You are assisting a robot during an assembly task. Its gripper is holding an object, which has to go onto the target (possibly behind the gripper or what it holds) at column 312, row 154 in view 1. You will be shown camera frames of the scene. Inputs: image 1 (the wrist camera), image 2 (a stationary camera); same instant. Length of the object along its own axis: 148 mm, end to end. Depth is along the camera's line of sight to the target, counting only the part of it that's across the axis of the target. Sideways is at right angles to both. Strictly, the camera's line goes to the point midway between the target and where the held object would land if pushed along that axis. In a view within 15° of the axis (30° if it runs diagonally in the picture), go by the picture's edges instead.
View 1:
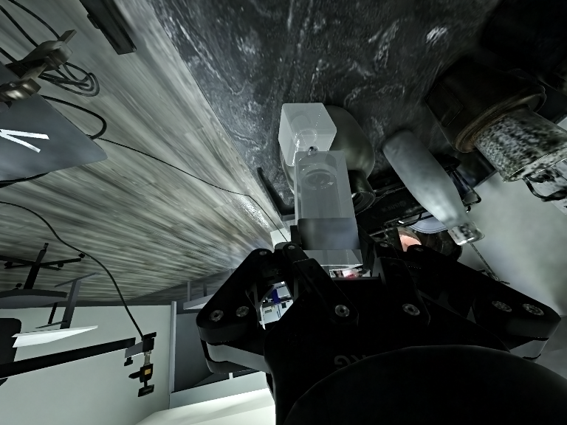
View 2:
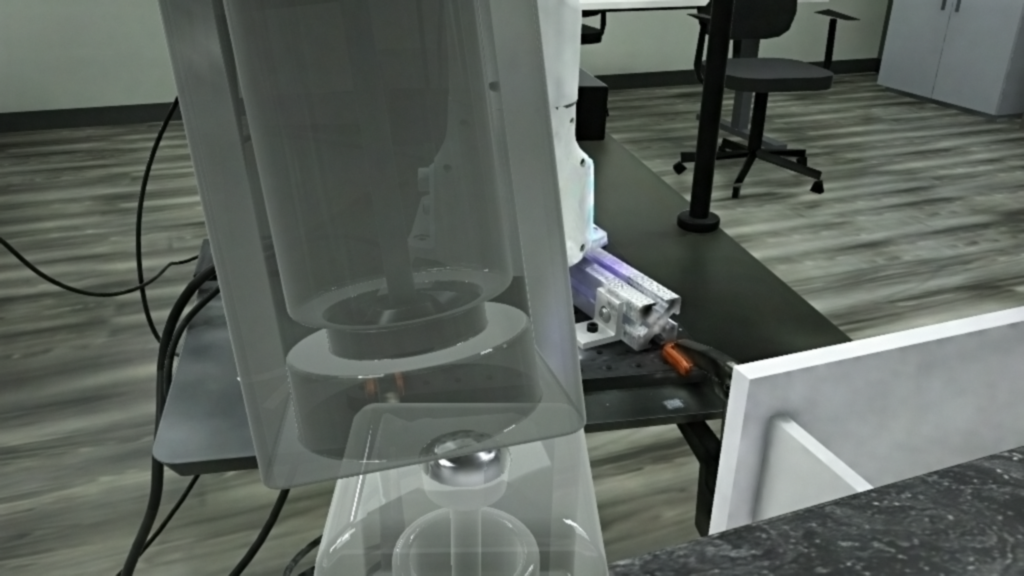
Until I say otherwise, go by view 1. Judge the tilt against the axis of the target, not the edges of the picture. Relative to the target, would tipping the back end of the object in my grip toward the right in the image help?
Yes

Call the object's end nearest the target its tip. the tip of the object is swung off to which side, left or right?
right

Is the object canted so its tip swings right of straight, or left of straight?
Right

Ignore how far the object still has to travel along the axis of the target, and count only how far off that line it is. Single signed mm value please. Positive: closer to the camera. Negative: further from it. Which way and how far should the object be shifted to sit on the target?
7.6

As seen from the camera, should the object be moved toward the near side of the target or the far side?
near
